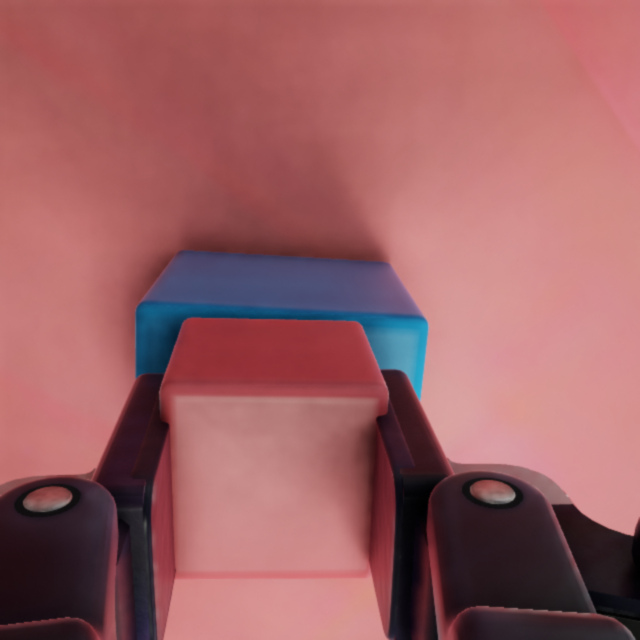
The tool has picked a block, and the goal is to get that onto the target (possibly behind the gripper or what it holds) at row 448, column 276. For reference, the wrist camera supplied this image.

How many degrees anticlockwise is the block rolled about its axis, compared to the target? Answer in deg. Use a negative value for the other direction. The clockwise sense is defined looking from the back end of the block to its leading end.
1

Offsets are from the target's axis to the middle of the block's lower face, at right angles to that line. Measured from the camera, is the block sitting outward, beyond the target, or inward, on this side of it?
Inward

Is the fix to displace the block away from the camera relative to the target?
Yes

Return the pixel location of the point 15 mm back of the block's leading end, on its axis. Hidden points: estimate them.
[272, 440]

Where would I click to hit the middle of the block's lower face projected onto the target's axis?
[276, 455]

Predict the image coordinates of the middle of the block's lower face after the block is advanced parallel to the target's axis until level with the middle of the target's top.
[271, 393]

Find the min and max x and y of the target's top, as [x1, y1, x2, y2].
[133, 304, 431, 575]

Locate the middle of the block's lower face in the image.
[271, 399]

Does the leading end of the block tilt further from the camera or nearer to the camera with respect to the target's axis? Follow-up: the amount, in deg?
1° nearer

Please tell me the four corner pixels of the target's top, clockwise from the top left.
[133, 304], [431, 320], [402, 575], [134, 566]

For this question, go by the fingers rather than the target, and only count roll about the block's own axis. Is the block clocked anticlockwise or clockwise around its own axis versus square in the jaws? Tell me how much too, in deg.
1° clockwise

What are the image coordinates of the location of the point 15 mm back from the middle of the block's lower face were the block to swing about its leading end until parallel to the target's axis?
[269, 438]

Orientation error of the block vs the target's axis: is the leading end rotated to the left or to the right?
left

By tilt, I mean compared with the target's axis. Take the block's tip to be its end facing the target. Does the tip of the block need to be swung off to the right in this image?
Yes.
